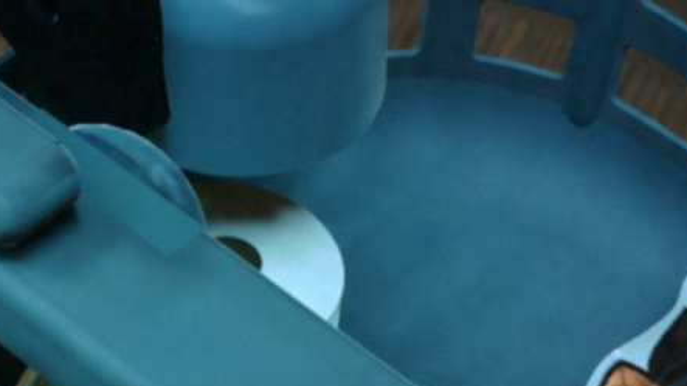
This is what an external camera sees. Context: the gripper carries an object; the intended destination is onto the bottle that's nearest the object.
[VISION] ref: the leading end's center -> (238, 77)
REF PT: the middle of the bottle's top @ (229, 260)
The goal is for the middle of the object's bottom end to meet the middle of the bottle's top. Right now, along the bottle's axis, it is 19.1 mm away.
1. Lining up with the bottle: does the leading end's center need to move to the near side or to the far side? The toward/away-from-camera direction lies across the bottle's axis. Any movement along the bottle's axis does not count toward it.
Near side
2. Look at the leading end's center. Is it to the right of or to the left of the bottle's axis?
Left
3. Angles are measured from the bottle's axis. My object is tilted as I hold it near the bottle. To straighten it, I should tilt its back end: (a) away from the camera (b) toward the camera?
b
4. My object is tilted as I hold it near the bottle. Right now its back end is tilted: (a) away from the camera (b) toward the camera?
a
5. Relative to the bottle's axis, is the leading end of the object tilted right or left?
Right
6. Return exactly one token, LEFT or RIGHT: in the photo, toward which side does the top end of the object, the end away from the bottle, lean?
LEFT
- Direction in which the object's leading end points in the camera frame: [0.00, 0.69, 0.72]
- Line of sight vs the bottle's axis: 43°
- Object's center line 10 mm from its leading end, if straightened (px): (247, 14)
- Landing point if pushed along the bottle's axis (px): (222, 191)
